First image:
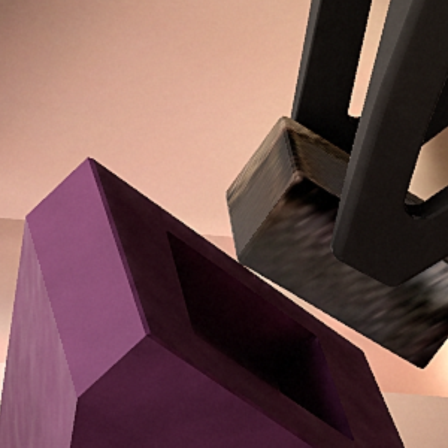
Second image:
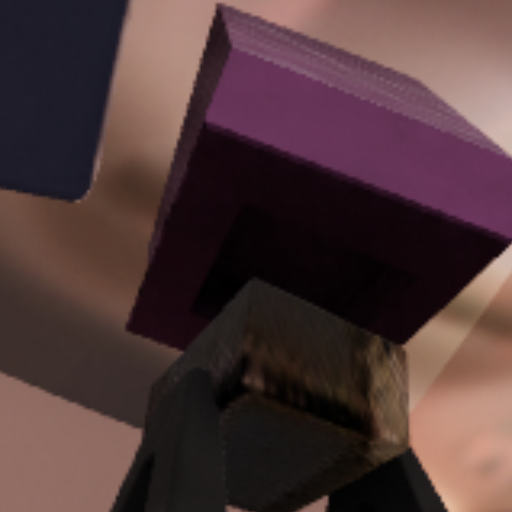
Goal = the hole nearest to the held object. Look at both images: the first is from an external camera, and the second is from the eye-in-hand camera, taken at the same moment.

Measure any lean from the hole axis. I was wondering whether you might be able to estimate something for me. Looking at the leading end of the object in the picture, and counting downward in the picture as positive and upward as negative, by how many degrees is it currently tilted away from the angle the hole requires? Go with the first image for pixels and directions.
+10°

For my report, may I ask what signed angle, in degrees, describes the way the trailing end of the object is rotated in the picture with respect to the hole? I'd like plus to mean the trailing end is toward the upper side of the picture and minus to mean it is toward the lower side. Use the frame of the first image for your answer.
+10°
